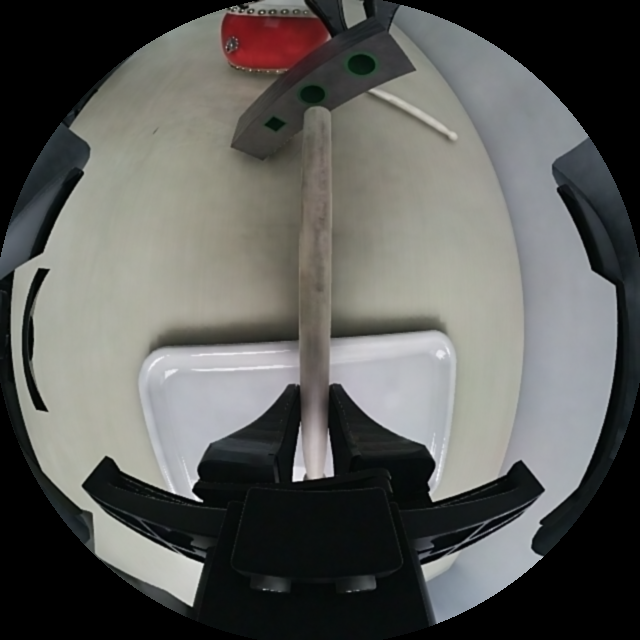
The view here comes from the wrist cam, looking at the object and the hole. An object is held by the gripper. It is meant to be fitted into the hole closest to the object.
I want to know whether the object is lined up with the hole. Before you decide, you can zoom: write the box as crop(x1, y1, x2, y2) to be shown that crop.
crop(250, 60, 380, 190)
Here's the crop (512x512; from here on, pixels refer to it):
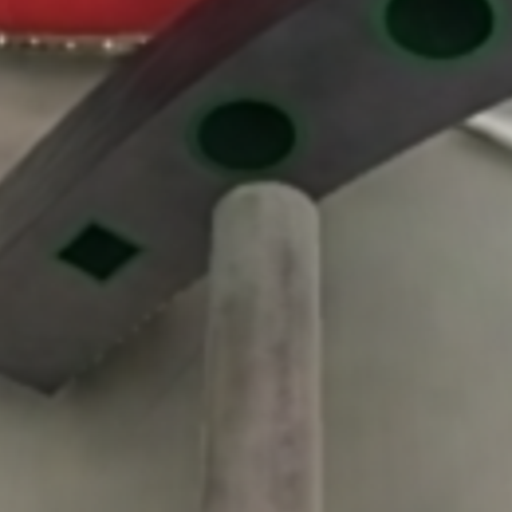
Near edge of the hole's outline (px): [246, 100]
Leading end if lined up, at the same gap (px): [243, 219]
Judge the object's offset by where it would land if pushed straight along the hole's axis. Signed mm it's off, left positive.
-3.0 mm
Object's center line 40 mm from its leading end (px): [261, 424]
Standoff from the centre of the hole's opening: 25.9 mm
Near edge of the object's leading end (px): [266, 175]
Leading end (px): [265, 206]
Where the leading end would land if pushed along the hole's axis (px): [266, 124]
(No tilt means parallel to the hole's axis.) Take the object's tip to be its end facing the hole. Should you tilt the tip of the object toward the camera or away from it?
away
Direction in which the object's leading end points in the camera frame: [0.01, -0.99, -0.15]
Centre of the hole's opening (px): [246, 136]
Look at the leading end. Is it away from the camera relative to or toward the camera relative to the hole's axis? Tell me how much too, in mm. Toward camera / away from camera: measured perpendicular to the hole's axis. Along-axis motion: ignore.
Toward, 2.6 mm
